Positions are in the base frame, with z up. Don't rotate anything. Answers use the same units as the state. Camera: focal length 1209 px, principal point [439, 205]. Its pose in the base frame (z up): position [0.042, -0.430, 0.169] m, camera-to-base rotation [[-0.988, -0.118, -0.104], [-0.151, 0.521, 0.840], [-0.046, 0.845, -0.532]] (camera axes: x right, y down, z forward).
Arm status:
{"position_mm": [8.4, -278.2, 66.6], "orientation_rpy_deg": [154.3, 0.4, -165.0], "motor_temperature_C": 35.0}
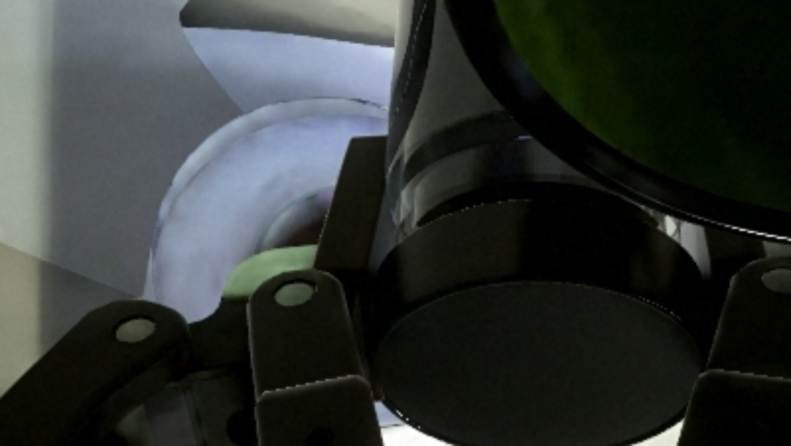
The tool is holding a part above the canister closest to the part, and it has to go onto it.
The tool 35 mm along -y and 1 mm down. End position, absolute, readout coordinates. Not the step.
[8.4, -313.2, 65.6]

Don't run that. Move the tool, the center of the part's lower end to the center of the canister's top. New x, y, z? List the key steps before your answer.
Now at [8.4, -278.2, 66.6]
Move by [0.3, -0.4, -13.1]
x: 8.4 + 0.3 = 8.7
y: -278.2 - 0.4 = -278.6
z: 66.6 - 13.1 = 53.5
=> [8.7, -278.6, 53.5]
